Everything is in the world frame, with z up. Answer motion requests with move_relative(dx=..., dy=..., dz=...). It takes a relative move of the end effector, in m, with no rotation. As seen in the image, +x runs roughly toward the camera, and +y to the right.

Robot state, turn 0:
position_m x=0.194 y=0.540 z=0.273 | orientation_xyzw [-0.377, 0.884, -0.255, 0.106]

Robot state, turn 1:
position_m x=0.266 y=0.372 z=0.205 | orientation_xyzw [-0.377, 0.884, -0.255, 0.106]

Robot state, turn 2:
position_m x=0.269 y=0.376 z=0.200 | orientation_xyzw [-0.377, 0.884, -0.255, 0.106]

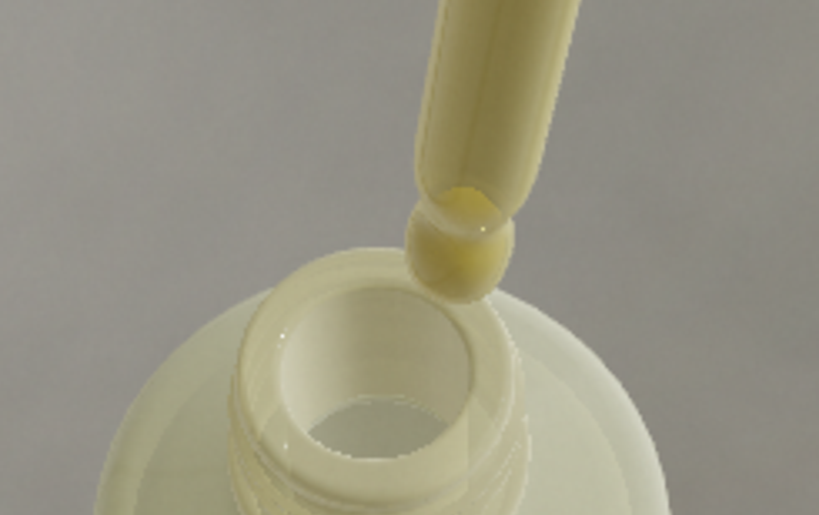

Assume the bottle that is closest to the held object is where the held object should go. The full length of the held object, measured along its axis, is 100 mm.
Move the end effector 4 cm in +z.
move_relative(dx=0.000, dy=0.000, dz=0.040)
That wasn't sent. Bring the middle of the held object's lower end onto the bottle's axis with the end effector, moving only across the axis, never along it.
move_relative(dx=0.002, dy=-0.005, dz=0.000)
